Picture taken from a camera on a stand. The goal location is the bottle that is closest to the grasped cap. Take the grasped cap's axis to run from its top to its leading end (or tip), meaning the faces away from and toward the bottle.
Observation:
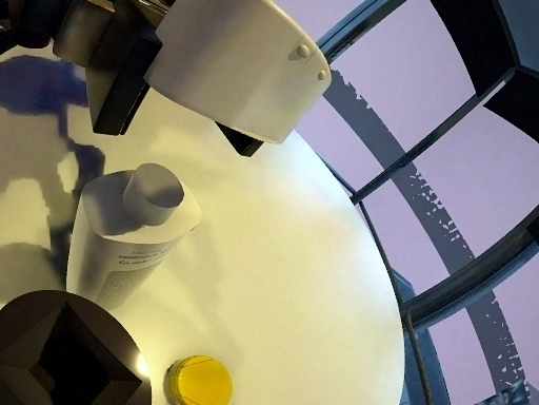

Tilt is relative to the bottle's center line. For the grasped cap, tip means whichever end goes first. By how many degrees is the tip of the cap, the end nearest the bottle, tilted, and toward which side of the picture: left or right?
6° to the right
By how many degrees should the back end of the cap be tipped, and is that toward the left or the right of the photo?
6°, toward the right.
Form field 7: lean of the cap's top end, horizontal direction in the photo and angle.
Left, 6°
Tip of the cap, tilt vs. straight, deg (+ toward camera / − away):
9°
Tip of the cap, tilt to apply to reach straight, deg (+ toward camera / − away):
-9°
